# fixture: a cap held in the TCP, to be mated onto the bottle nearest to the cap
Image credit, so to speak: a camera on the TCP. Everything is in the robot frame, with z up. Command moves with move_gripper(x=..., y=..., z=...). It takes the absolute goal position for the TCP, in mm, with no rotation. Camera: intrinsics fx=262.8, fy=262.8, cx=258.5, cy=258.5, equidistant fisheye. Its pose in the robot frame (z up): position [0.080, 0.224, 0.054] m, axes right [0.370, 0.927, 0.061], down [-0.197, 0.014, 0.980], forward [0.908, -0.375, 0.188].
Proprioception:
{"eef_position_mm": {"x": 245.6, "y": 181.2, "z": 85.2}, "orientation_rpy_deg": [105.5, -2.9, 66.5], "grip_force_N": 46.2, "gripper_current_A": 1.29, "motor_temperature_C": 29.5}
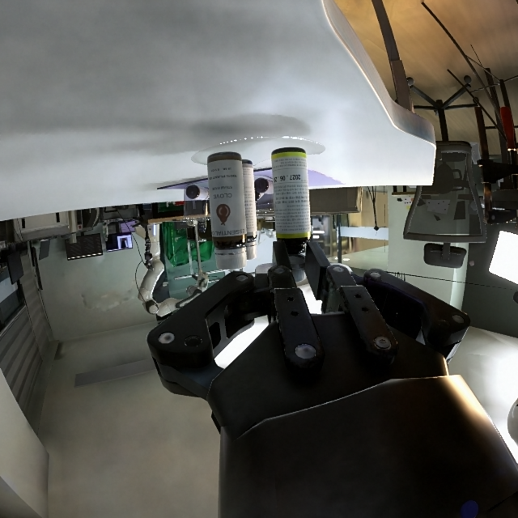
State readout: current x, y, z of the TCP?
{"x": 245.6, "y": 181.2, "z": 85.2}
